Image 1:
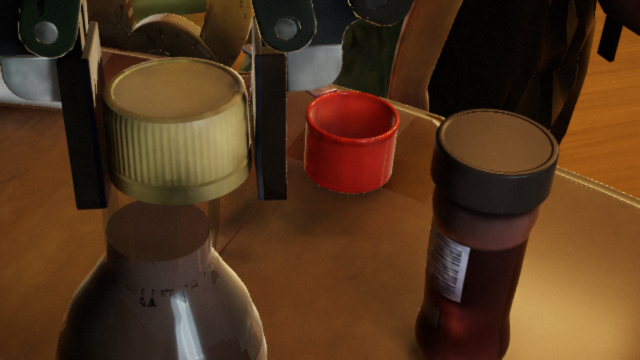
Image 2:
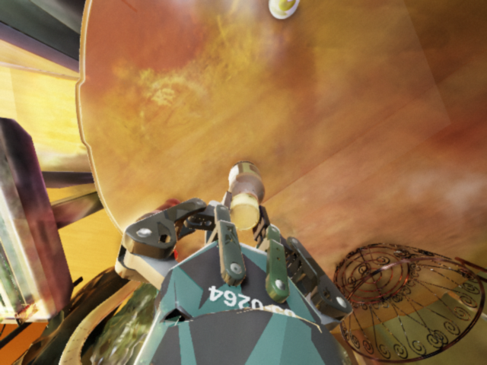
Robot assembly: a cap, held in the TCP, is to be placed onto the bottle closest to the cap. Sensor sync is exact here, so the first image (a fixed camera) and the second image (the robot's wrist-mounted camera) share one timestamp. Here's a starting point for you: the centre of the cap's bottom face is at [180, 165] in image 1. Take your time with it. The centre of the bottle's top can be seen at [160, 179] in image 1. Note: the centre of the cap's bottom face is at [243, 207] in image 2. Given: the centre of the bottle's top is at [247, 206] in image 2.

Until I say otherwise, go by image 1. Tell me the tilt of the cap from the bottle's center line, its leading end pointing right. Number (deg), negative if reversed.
3
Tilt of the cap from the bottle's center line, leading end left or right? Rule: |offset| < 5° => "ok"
ok
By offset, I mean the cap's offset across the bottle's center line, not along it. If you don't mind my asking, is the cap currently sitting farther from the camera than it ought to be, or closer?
farther
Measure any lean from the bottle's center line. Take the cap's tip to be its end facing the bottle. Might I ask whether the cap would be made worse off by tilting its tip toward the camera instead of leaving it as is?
Yes
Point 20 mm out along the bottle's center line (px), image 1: [158, 105]
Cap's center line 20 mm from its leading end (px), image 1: [175, 88]
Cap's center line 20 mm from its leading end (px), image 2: [243, 216]
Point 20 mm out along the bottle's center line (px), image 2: [248, 214]
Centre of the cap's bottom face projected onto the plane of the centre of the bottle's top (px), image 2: [243, 206]
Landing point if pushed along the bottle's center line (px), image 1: [180, 174]
